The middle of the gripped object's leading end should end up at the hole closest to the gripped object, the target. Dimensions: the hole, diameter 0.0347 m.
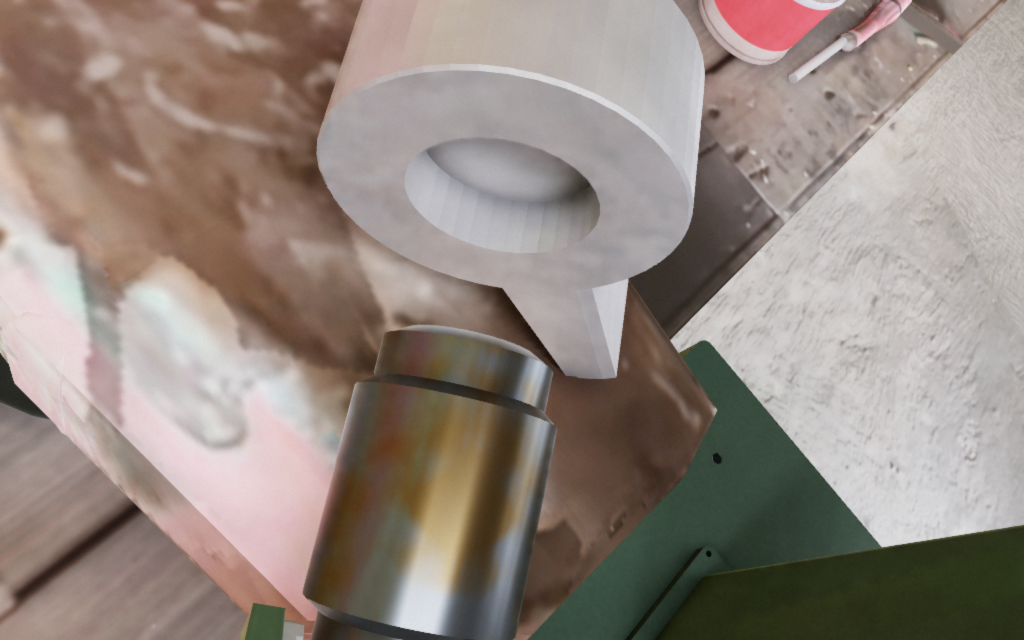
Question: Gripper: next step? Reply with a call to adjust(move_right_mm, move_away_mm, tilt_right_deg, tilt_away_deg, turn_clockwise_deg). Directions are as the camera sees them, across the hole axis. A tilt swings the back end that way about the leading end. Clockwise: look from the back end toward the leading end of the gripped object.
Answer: adjust(0.2, -4.8, 1, -13, 0)
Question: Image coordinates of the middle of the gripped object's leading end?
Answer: (470,343)
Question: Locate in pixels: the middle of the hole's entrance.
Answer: (501,200)
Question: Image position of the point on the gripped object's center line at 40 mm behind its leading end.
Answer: (415,587)
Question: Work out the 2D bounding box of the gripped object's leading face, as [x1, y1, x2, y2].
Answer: [392, 319, 549, 365]
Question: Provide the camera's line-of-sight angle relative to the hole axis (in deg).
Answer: 57°
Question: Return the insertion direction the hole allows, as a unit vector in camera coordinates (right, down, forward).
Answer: [0.17, -0.88, 0.44]
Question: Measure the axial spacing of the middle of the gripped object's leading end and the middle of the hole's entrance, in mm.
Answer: 26 mm
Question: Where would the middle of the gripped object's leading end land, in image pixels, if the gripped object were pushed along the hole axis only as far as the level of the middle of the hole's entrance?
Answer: (497,215)
